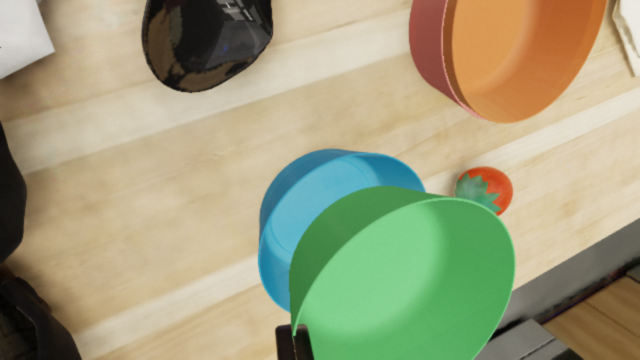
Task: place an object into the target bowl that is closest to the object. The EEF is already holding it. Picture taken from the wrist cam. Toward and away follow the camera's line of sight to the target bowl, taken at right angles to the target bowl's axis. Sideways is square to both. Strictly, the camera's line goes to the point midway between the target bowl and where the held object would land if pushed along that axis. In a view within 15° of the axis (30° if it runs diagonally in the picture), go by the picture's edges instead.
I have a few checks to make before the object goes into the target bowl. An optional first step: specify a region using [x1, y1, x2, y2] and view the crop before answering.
[160, 80, 430, 350]
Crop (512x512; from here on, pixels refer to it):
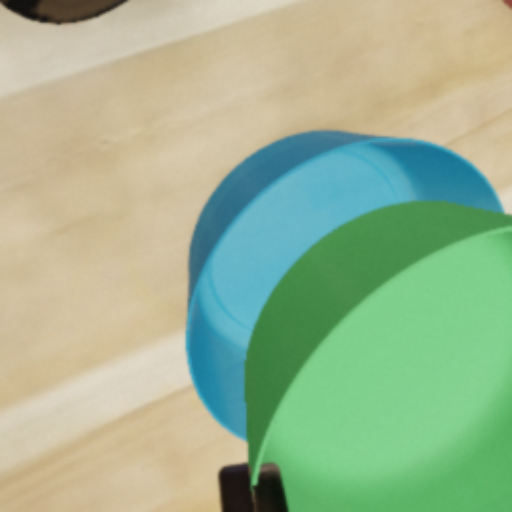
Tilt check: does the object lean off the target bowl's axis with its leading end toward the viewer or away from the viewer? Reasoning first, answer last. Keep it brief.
If it were straight, the object would be seen about 47° from end-on
It's seen about 44° from end-on
Its tail end leans 47 - 44 = 3° toward the viewer, so its leading end points away from the viewer
Answer: Away
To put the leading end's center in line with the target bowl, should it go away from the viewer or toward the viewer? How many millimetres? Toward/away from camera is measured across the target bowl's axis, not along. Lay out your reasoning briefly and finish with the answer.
Leading end at (393,344), target bowl at (362,308)
Gap along the axis ≈ 19.8 mm
Pushed straight in, it lands at (363,310)
Its miss has a component of 2.2 px away from the viewer
Scale that way ≈ 2.22 px/mm
Offset = 2.2 / 2.22 = 1.0 mm
Answer: Toward, 1.0 mm
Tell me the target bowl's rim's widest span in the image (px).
355 px
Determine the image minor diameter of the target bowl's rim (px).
263 px
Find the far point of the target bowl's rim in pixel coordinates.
(437,394)
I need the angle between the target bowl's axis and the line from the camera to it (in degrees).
43°
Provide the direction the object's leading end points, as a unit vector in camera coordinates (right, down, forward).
[-0.35, -0.33, 0.88]
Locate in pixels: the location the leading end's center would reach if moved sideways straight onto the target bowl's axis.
(392,342)
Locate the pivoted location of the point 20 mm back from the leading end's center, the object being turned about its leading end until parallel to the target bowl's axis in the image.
(428,385)
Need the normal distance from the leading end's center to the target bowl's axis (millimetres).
1.0 mm
